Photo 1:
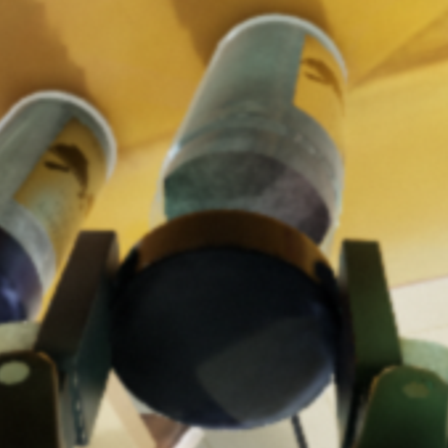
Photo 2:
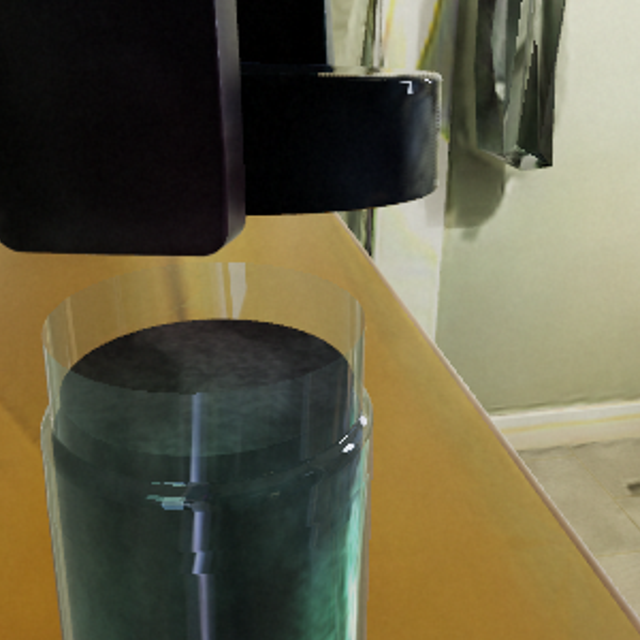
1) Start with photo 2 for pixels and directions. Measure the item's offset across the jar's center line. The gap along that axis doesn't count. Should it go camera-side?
No.
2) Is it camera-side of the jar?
Yes.
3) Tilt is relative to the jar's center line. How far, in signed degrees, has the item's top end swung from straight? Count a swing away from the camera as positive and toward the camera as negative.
+7°
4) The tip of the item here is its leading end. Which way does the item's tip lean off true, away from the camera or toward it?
Toward
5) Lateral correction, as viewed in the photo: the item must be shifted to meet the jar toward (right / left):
Left
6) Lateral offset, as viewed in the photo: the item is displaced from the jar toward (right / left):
Right
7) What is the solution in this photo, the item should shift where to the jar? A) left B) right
A
